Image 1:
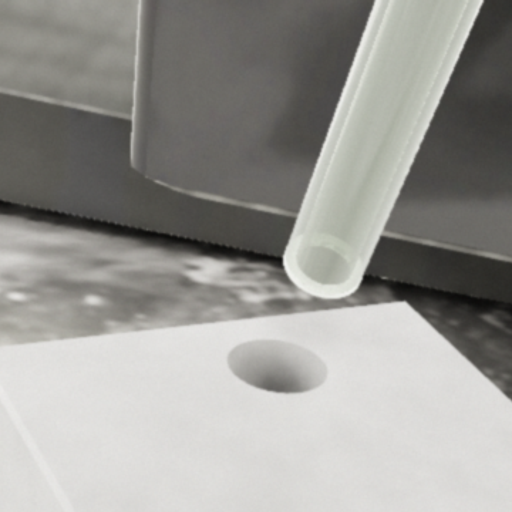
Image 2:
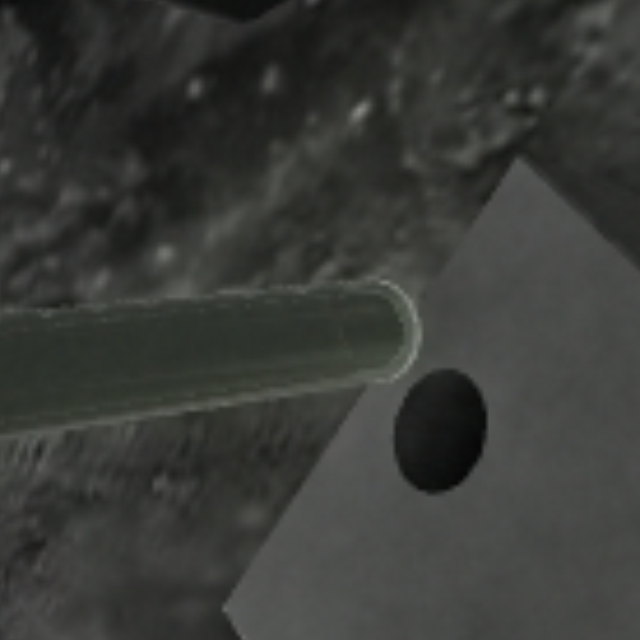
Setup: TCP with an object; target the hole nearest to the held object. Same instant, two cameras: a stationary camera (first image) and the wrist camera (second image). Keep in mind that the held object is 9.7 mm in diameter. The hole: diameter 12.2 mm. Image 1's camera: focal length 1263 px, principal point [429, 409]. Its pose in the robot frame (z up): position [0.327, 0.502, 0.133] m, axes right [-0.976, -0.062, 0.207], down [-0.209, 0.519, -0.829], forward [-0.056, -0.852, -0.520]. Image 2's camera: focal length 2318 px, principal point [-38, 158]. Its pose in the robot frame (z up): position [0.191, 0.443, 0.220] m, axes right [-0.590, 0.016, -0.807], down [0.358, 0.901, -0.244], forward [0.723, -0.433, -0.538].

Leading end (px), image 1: [322, 267]
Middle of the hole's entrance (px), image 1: [277, 365]
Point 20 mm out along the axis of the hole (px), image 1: [303, 215]
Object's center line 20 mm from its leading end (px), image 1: [370, 147]
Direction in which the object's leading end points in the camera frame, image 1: [-0.33, 0.57, 0.75]
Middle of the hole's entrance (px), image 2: [439, 430]
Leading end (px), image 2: [375, 330]
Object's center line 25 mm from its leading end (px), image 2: [226, 349]
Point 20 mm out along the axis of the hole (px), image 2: [289, 391]
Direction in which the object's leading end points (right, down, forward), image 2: [0.66, -0.01, 0.75]
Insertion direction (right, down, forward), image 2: [0.81, 0.24, 0.54]
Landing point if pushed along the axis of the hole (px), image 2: [452, 353]
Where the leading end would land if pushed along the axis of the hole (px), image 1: [308, 342]

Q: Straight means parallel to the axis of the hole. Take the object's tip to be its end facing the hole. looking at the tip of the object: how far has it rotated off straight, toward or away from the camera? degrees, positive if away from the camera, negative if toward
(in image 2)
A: +17°

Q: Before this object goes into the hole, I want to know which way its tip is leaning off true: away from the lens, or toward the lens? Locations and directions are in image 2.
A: Away from the lens

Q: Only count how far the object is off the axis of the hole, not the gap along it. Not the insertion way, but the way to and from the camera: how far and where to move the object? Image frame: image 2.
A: 1 mm closer to the camera

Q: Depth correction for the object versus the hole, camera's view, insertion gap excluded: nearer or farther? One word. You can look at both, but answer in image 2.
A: nearer

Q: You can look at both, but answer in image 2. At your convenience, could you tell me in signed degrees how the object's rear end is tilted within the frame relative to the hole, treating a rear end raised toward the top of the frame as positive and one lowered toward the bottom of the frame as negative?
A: -12°

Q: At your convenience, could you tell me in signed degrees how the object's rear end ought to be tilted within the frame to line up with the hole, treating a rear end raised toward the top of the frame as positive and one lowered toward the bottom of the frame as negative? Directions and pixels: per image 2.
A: +12°
